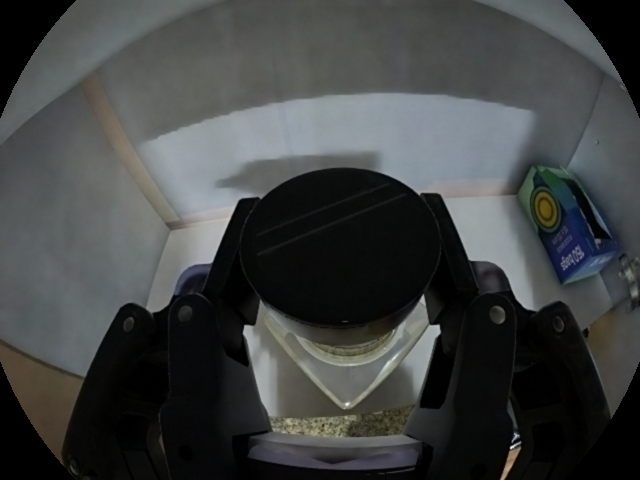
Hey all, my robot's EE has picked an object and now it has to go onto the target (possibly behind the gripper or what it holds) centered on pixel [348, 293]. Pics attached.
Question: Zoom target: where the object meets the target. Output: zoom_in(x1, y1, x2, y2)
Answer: zoom_in(220, 180, 490, 450)
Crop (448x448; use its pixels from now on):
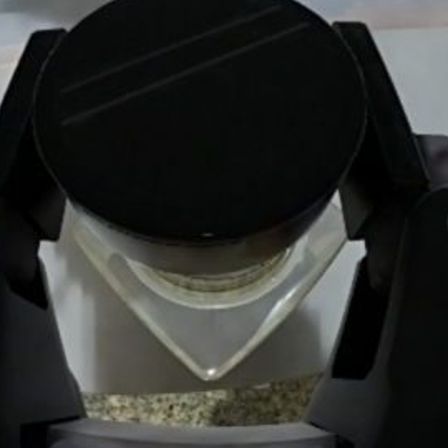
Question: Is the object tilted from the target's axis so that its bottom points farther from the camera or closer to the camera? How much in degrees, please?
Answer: Closer, 3°
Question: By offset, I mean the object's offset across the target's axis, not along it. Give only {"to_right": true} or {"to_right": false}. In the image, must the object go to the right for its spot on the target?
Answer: {"to_right": true}
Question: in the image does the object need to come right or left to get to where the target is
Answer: right
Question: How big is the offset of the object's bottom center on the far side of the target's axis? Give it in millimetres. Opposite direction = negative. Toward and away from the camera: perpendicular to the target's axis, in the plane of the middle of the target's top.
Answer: 0.1
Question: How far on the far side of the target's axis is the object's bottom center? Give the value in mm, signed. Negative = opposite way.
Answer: 0.1
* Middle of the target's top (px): (212, 188)
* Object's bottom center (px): (201, 139)
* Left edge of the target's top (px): (115, 189)
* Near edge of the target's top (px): (214, 286)
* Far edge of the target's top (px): (210, 107)
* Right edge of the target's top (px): (309, 183)
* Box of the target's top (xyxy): [116, 107, 310, 286]
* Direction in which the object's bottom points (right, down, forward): [0.10, 0.64, 0.76]
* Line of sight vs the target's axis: 24°
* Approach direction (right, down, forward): [0.10, 0.60, 0.79]
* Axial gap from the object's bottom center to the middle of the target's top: 23.6 mm
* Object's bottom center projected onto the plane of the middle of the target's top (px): (203, 188)
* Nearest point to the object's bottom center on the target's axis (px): (212, 138)
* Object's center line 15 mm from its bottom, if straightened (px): (198, 91)
